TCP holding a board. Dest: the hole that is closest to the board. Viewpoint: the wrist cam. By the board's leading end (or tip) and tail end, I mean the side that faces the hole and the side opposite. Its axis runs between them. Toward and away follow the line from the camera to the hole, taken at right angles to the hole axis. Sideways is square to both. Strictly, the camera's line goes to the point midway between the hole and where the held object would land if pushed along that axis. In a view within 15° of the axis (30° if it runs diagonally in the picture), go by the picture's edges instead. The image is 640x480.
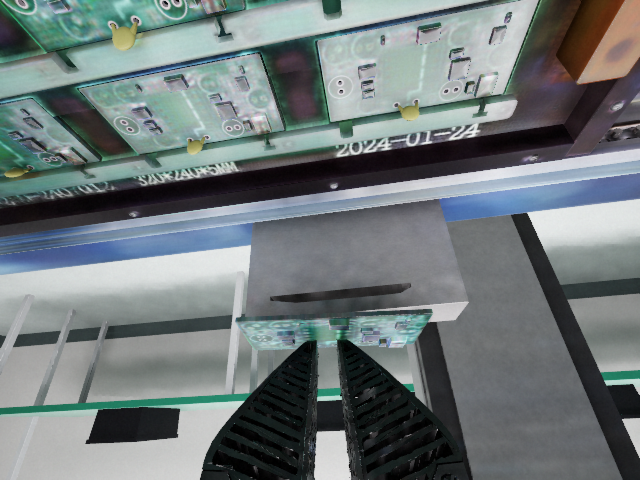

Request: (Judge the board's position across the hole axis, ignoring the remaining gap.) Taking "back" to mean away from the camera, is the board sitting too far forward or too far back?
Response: too far forward
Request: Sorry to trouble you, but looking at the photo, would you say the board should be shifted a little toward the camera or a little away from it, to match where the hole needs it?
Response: away
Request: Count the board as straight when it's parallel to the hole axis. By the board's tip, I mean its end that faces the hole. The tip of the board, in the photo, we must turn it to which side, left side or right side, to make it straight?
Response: right
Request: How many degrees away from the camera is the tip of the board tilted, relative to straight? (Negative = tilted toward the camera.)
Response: -3°
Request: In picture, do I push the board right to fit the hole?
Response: Yes
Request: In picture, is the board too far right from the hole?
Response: No
